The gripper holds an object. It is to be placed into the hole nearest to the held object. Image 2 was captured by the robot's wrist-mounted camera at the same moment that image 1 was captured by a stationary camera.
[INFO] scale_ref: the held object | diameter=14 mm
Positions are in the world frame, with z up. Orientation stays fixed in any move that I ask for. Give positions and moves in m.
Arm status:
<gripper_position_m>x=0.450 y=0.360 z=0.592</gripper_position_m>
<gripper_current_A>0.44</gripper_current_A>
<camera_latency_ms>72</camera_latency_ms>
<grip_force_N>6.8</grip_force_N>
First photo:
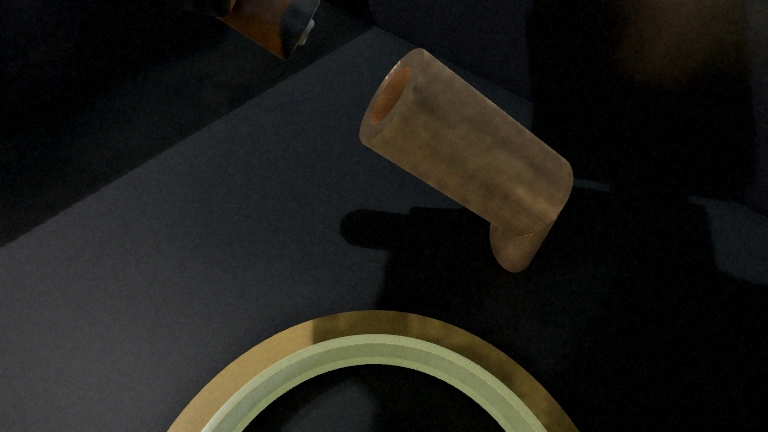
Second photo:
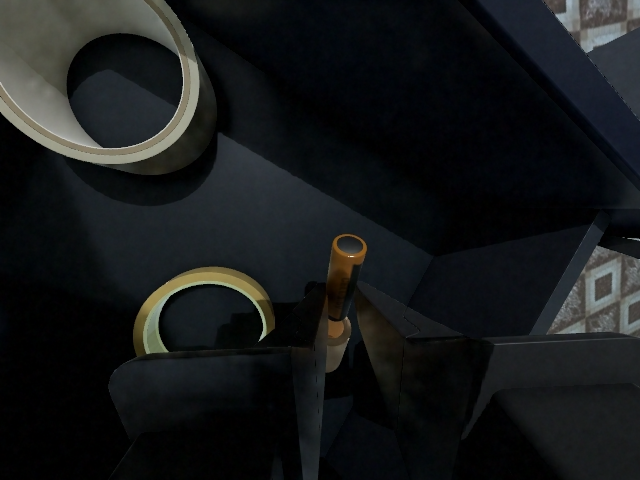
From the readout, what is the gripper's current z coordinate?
0.592
